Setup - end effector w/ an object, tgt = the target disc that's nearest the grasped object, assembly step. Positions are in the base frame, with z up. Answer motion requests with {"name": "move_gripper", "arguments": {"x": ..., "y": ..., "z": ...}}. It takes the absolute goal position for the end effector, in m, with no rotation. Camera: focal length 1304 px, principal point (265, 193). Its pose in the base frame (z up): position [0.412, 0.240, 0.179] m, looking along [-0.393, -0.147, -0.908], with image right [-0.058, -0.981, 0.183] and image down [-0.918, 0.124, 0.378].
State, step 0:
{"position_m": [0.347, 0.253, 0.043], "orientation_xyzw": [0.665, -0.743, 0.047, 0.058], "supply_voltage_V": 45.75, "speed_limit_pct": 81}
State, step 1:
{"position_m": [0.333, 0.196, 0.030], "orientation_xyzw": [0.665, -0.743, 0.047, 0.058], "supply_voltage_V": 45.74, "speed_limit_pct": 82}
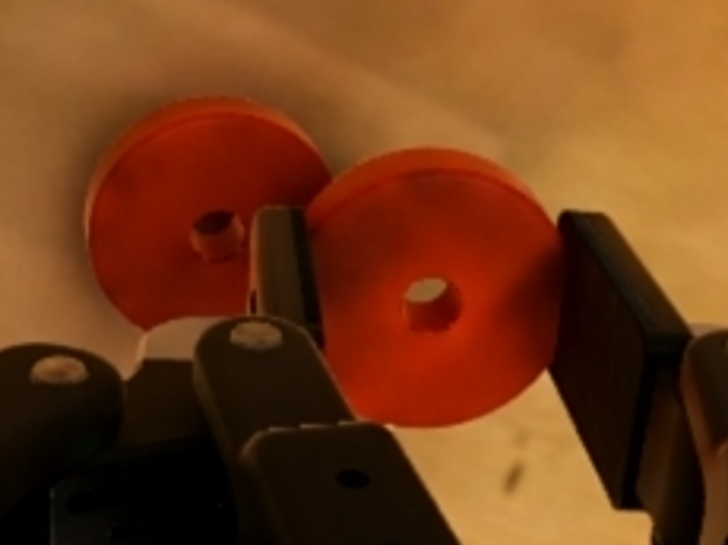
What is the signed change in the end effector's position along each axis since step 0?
[-0.014, -0.057, -0.013]

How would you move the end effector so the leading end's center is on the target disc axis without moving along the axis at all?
{"name": "move_gripper", "arguments": {"x": 0.334, "y": 0.221, "z": 0.030}}
